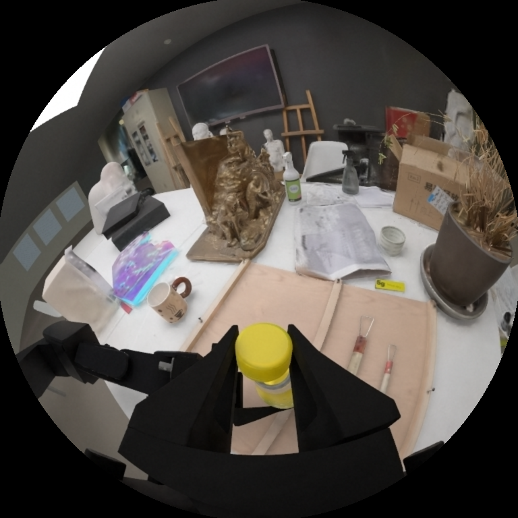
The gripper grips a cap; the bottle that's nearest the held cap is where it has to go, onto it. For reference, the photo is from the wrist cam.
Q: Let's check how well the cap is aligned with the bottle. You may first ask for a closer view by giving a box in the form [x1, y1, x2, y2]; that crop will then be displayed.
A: [210, 310, 310, 410]
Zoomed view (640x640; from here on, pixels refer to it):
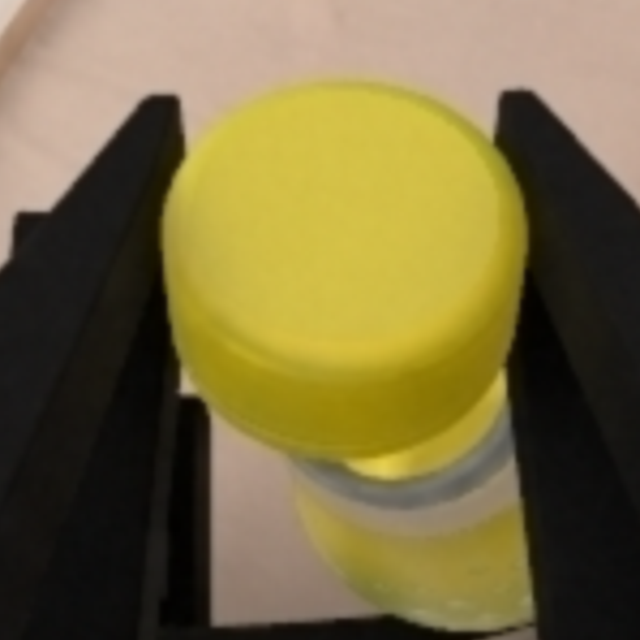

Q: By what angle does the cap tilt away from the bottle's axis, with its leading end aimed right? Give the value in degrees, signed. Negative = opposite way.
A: -12

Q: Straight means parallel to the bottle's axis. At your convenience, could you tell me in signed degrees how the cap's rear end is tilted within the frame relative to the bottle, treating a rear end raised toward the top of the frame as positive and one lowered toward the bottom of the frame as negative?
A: +14°

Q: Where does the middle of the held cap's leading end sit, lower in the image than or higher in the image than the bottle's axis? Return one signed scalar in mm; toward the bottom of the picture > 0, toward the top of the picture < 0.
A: -5

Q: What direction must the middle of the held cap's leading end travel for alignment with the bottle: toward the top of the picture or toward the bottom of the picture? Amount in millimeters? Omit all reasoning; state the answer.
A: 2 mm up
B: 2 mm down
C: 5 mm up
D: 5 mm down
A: D

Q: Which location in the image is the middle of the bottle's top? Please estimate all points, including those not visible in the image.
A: (392, 369)

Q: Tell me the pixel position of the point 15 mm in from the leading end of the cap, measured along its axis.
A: (344, 227)

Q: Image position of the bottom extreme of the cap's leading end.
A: (345, 464)

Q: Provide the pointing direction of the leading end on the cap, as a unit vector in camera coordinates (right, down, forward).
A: [0.01, 0.86, 0.51]

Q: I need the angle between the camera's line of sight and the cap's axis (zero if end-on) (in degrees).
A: 28°

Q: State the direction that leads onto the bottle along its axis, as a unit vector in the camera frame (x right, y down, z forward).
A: [0.23, 0.69, 0.69]

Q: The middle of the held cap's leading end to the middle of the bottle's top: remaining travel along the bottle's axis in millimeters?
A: Can't tell exactly from nearly end-on: about 3 to 16 mm. A look from the side would settle it.

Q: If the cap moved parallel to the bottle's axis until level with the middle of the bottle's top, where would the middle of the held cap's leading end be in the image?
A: (357, 325)
